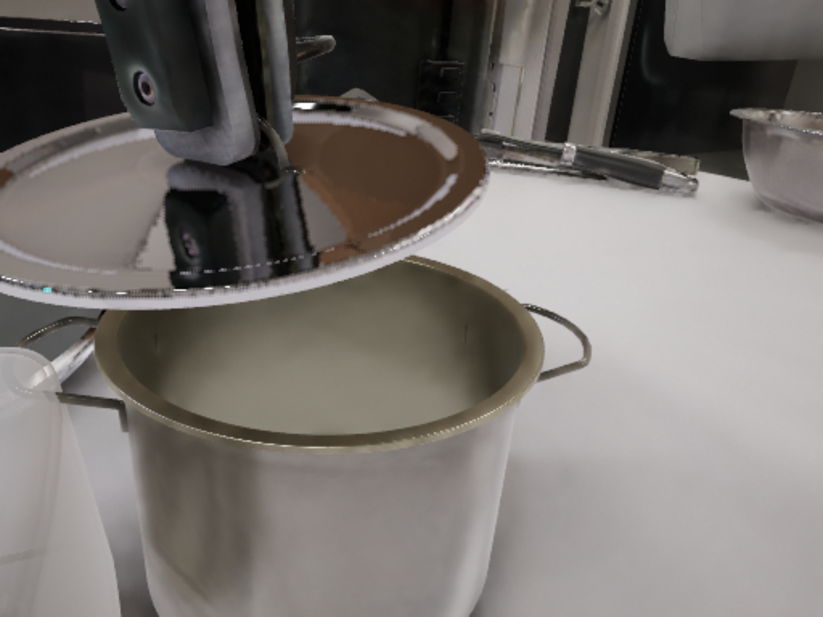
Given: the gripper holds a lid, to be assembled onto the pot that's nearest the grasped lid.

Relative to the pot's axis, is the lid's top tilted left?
yes
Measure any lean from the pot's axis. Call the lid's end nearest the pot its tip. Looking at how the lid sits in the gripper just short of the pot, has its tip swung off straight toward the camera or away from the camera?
Its tip has swung 6.9° away from the camera.
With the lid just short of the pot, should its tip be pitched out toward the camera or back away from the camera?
Out toward the camera
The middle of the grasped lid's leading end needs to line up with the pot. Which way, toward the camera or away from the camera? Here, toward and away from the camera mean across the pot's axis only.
away
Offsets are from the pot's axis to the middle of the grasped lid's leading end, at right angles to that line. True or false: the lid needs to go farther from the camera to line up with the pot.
True
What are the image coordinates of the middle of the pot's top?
(330, 315)
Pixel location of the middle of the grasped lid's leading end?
(235, 175)
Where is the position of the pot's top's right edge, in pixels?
(532, 313)
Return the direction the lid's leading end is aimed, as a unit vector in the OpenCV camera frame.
[0.02, 0.84, 0.54]
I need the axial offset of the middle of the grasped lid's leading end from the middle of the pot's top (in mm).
32.5
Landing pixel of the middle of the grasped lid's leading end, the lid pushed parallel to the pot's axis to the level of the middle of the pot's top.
(240, 322)
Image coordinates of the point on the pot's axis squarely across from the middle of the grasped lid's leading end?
(333, 175)
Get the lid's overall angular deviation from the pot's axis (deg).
9.6
